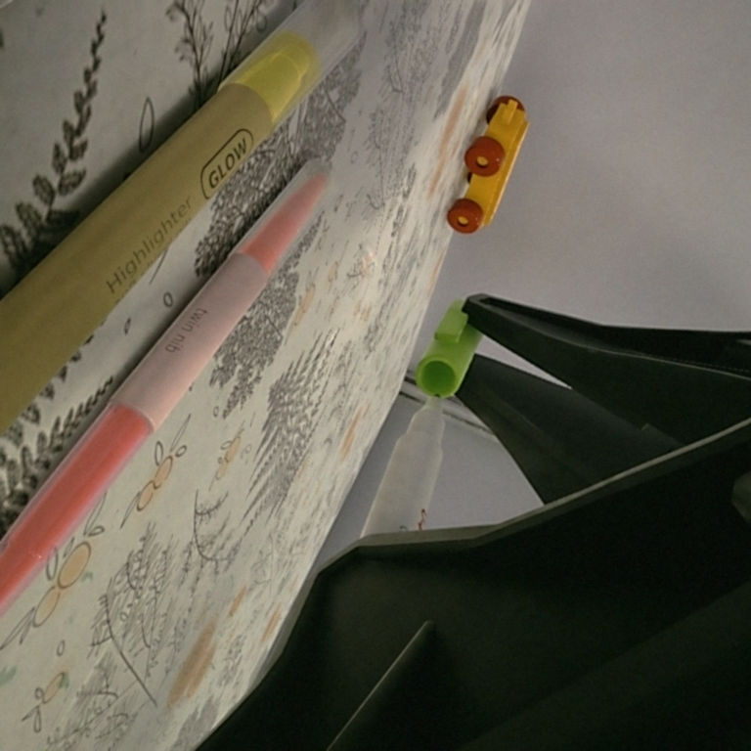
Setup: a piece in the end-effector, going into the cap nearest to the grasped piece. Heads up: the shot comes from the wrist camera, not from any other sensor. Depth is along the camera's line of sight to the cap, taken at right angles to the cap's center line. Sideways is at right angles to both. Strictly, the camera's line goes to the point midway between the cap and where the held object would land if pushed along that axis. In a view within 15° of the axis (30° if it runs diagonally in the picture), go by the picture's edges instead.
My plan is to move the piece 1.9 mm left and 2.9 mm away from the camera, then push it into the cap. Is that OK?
Not yet. That move goes the wrong way. Tilt the piece's tail end 4° left and 7° towards the camera, pivoting on its leading end. Move the piece 1.9 mm left and 2.9 mm towards the camera. Then slide it straight in.

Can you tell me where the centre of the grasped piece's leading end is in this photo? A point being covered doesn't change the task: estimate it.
x=437, y=394

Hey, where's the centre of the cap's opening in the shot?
x=437, y=376

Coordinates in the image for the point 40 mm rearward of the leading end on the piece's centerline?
x=402, y=500

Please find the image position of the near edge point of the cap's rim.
x=444, y=362

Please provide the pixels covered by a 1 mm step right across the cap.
4.2

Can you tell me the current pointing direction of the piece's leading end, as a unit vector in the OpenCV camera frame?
[0.24, -0.48, 0.84]

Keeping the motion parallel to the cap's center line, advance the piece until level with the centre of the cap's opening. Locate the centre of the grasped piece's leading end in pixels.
x=440, y=390
